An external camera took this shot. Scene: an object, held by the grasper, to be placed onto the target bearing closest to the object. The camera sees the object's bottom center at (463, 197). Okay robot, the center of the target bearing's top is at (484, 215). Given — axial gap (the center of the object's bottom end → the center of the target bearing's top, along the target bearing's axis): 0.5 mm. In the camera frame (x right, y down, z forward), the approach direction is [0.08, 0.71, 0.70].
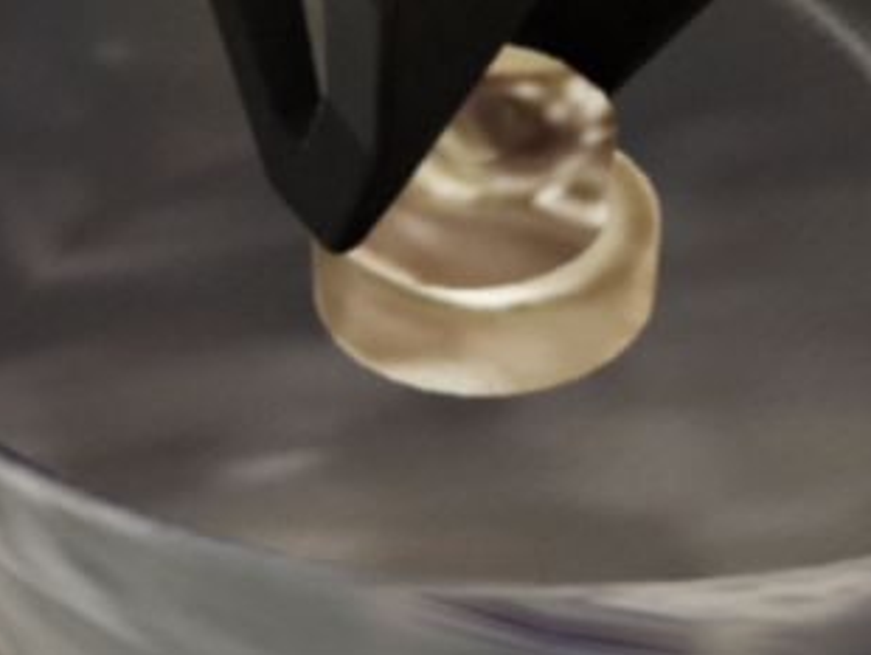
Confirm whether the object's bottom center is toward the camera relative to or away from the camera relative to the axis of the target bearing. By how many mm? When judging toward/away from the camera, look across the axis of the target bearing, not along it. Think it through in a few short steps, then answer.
Bottom at (463, 197), target bearing at (484, 215)
Gap along the axis ≈ 0.5 mm
Pushed straight on, it lands at (463, 200)
Its miss has a component of 15.0 px away from the camera
Scale that way ≈ 5.22 px/mm
Offset = 15.0 / 5.22 = 2.9 mm
=> 2.9 mm away
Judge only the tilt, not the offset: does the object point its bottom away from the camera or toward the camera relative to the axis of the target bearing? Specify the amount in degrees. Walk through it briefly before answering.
Bottom at (463, 197)
10 mm back along its center line: (464, 126)
If it were straight, that would be at (463, 126)
The difference has a component of 0.4 px toward the camera
At about 5.13 px/mm, that's 0.4 / 5.13 = 0.1 mm
Its rear end leans asin(0.1 / 10) = 1° that way, so its bottom points away from the camera
=> 1° away
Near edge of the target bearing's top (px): (484, 326)
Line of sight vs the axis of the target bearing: 53°
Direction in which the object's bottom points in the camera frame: [0.06, 0.71, 0.70]
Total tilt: 1°
